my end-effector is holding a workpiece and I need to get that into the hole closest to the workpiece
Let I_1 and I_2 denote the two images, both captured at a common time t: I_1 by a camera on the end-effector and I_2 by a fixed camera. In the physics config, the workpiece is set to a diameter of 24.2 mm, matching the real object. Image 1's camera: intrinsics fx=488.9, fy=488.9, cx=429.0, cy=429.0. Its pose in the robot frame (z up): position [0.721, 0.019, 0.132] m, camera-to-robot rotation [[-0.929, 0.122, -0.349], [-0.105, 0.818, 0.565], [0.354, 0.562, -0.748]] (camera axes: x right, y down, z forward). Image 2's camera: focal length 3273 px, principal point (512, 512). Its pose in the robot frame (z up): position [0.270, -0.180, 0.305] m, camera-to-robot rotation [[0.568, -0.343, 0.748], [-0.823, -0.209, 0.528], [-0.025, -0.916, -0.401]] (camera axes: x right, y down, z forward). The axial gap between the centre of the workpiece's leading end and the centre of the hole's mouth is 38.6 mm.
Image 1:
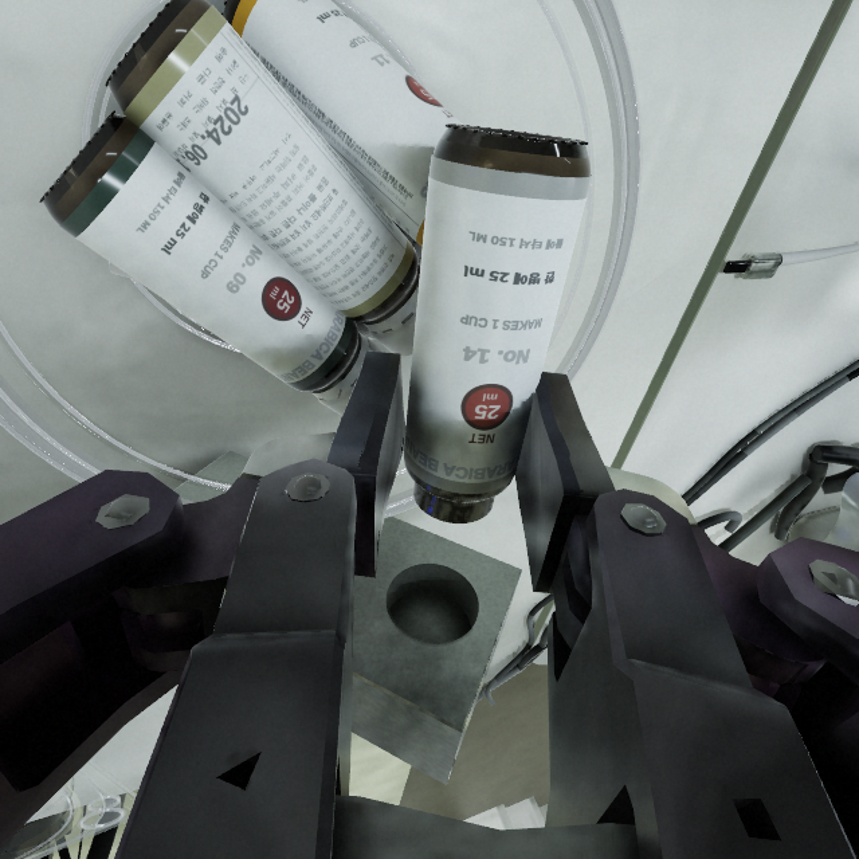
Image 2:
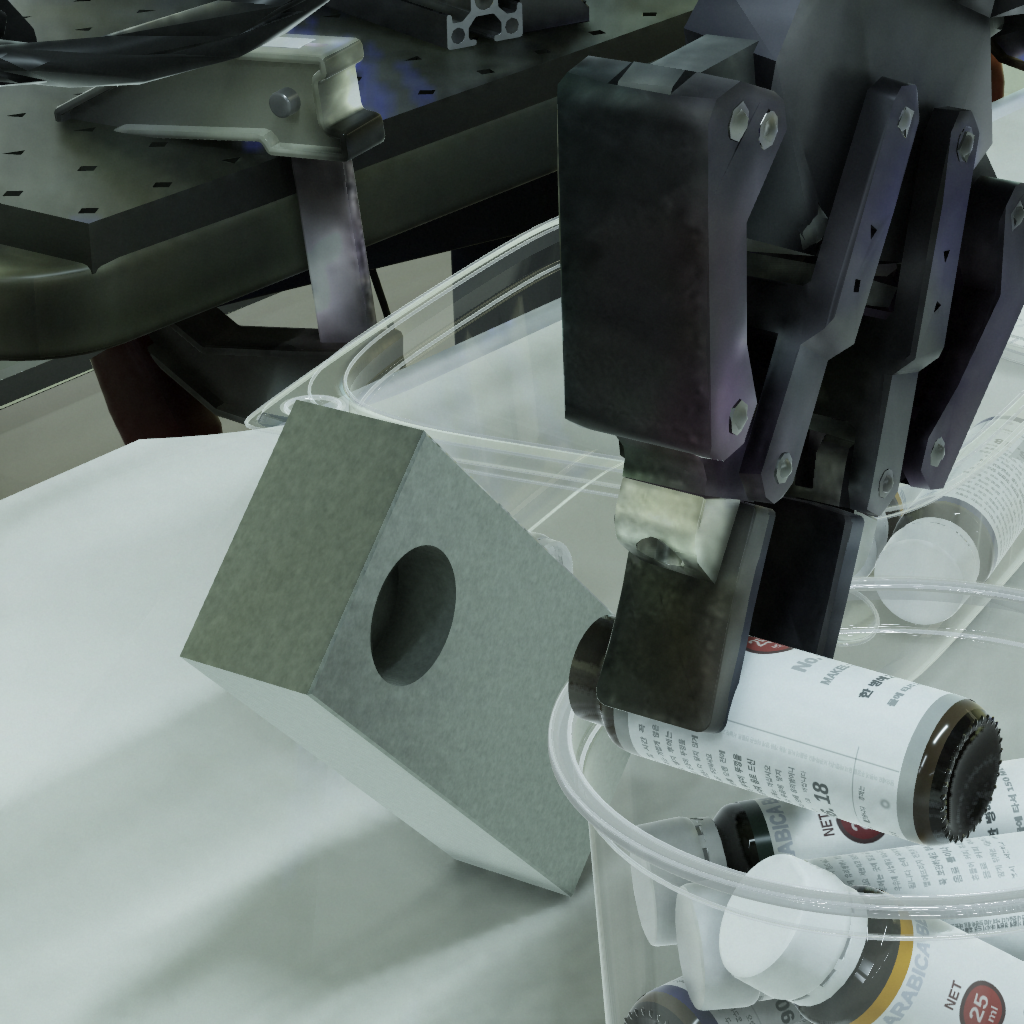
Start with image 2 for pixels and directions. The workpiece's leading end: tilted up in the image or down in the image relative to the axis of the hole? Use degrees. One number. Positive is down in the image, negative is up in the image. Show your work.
Leading end at (598, 667)
50 mm back along its center line: (860, 746)
If it were straight, that would be at (861, 740)
The difference has a component of 5.2 px down in the image
At about 6.28 px/mm, that's 5.2 / 6.28 = 0.8 mm
Its tail end leans asin(0.8 / 50) = 1° that way, so its leading end points up in the image
Answer: -1
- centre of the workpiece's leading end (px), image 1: (453, 494)
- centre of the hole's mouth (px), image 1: (432, 600)
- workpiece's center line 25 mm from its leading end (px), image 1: (470, 398)
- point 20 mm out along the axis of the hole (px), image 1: (441, 550)
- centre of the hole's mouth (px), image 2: (413, 615)
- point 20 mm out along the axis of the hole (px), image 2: (508, 642)
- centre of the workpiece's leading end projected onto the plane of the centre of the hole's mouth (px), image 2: (412, 615)
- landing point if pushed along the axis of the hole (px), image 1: (434, 601)
